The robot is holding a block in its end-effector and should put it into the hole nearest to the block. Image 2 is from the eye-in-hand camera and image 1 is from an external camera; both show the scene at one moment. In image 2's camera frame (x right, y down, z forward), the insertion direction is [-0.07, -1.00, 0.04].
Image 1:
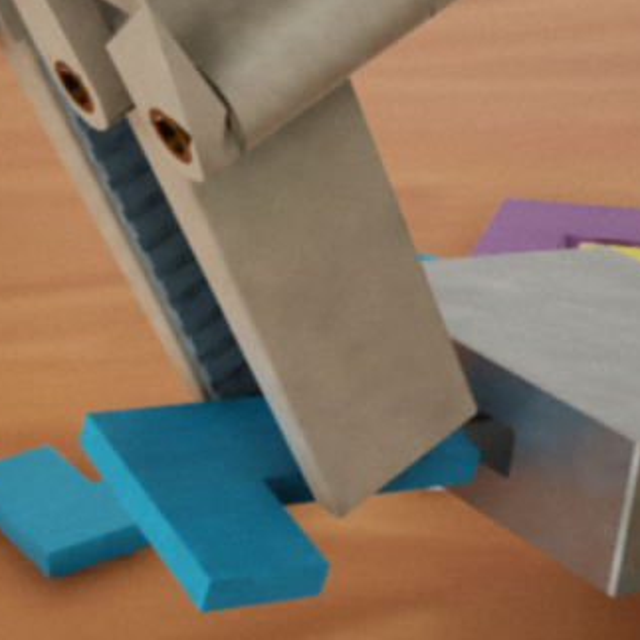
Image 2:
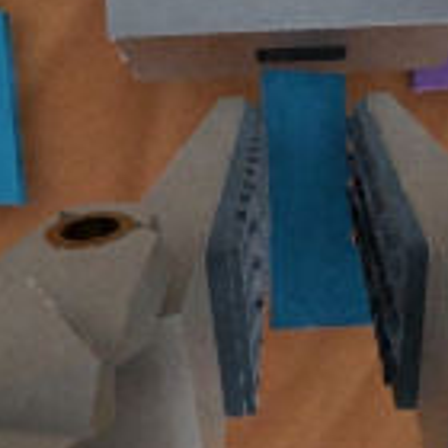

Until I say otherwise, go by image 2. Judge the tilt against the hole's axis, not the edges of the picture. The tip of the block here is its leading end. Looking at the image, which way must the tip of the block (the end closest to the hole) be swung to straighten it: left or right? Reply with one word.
left
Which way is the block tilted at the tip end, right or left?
Right
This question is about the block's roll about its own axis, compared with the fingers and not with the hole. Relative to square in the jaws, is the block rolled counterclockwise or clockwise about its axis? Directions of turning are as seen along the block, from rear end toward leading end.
Clockwise
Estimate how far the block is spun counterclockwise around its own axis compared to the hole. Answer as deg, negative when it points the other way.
-14
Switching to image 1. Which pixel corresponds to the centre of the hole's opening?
[469, 429]
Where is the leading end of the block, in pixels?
[442, 431]
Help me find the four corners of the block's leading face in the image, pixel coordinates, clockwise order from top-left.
[415, 379], [481, 452], [470, 483], [405, 410]
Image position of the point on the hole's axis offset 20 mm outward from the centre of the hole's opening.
[332, 447]
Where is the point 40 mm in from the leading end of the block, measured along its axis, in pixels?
[148, 463]
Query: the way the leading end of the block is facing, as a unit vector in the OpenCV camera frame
[0.85, -0.06, 0.52]
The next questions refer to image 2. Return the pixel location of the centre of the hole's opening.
[301, 54]
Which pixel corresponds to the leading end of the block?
[302, 75]
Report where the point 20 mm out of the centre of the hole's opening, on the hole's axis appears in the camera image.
[309, 165]
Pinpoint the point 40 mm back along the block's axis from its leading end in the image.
[311, 300]
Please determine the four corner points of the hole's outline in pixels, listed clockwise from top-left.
[255, 49], [348, 45], [345, 59], [257, 63]
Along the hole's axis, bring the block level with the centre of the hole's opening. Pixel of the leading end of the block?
[300, 54]
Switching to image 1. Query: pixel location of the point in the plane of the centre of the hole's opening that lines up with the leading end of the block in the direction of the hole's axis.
[468, 427]
